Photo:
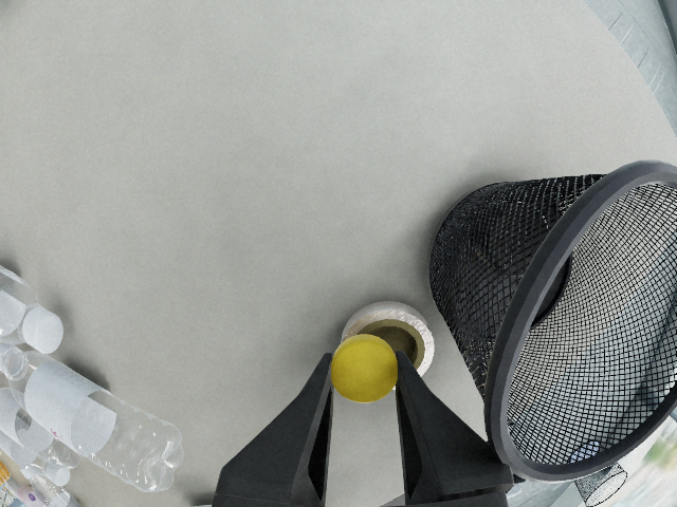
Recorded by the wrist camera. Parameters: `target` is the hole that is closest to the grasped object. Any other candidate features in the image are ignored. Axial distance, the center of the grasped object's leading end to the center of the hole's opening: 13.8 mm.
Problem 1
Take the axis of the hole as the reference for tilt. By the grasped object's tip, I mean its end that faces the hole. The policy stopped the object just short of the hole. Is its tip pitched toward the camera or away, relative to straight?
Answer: Its tip is pitched away from the camera.
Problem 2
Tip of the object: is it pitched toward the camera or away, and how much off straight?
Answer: Away, 14.8°
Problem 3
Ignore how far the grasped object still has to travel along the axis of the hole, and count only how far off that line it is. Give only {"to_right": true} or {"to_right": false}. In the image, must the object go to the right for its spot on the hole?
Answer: {"to_right": true}
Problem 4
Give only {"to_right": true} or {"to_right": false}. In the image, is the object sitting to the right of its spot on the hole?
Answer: {"to_right": false}
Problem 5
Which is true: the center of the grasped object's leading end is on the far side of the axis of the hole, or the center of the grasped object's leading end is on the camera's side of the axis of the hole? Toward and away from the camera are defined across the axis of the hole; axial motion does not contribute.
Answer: Camera's side
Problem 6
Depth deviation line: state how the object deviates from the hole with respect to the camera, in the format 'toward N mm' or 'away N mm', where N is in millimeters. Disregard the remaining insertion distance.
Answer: toward 2.8 mm
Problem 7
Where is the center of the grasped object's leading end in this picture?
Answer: [364, 364]
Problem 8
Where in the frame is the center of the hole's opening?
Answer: [387, 353]
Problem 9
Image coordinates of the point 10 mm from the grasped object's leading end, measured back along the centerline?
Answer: [364, 371]
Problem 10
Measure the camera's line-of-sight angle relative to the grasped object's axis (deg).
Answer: 16.8°
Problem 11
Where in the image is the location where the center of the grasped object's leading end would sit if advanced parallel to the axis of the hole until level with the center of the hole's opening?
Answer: [364, 350]
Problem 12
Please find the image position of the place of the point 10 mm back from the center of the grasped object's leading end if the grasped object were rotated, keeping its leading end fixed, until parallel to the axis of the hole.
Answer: [364, 377]
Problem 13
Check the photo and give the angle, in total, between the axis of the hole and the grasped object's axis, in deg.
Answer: 14.9°
